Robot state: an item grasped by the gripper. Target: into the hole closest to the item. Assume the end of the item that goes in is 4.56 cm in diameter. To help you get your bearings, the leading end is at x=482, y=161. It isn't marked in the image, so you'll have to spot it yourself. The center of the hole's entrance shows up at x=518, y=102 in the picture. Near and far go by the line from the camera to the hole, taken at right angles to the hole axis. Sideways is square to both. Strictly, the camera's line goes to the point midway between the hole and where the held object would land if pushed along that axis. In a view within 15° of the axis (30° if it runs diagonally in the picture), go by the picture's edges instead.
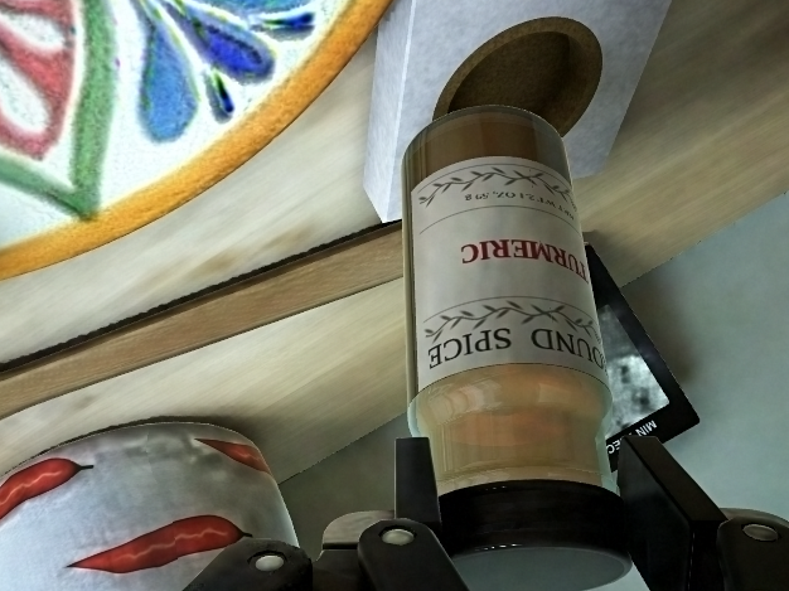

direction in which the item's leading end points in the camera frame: [-0.01, -0.83, 0.55]
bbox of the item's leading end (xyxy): [402, 101, 562, 211]
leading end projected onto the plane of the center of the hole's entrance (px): x=456, y=122
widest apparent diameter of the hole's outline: 165 px
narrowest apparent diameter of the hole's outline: 103 px

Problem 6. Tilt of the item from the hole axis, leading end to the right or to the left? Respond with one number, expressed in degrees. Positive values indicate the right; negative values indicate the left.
20

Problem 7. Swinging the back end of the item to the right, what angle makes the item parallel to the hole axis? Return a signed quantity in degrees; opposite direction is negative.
20
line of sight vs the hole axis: 50°
